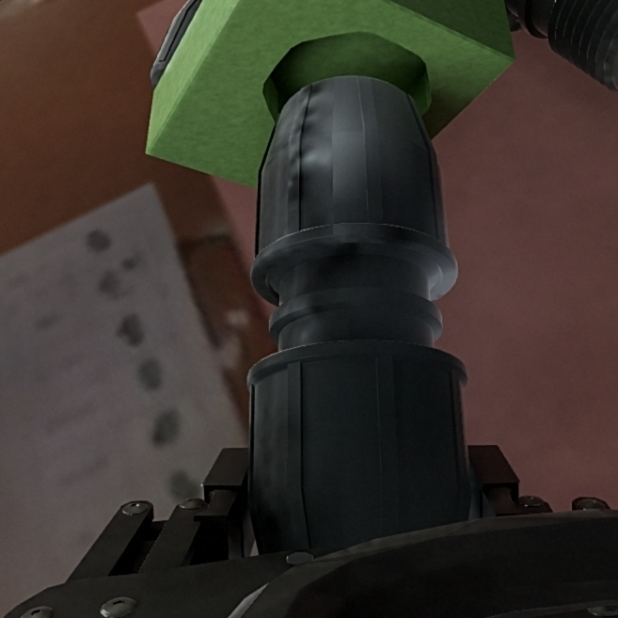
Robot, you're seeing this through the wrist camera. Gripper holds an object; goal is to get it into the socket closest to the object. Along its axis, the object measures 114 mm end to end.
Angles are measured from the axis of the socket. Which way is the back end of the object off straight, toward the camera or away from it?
Away from the camera, by 5°.

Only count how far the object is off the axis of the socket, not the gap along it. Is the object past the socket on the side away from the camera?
Yes

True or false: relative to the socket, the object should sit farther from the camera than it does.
False
